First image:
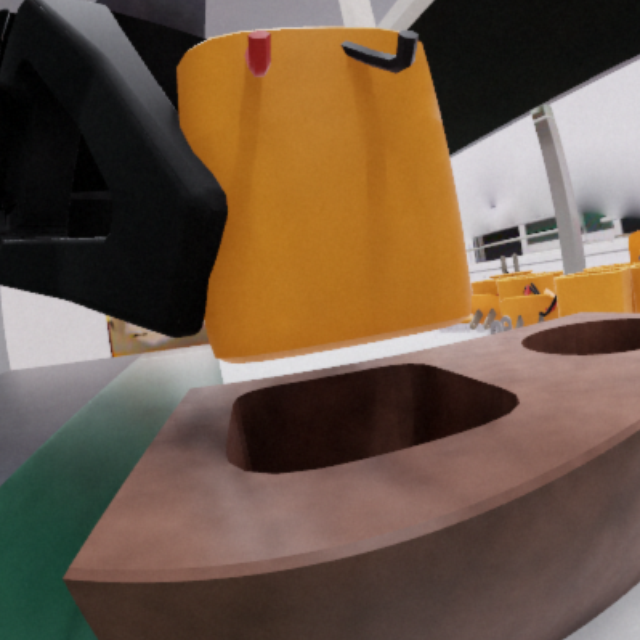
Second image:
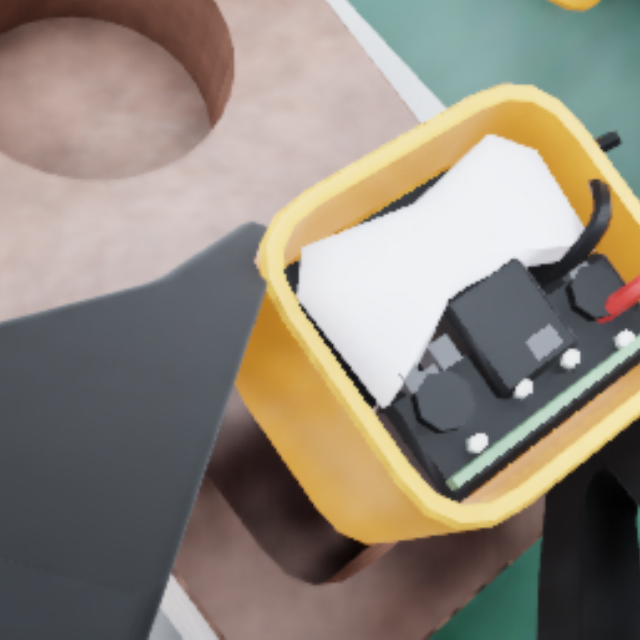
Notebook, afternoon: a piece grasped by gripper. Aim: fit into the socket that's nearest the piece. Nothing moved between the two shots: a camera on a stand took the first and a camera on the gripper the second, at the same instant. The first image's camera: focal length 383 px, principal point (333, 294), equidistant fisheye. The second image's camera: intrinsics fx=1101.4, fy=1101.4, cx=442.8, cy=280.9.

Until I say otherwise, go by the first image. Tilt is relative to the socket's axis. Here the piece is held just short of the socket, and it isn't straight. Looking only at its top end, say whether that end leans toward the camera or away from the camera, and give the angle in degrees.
Away from the camera, 2°

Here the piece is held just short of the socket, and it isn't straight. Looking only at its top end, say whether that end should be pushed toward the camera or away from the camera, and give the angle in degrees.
Toward the camera, 2°

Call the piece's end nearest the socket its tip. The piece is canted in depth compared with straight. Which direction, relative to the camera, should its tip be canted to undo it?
Away from the camera

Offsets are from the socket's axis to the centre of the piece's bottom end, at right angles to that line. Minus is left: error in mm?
-1.7 mm

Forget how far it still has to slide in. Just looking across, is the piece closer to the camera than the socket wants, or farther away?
closer

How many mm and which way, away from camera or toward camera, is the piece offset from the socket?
2.4 mm toward the camera.
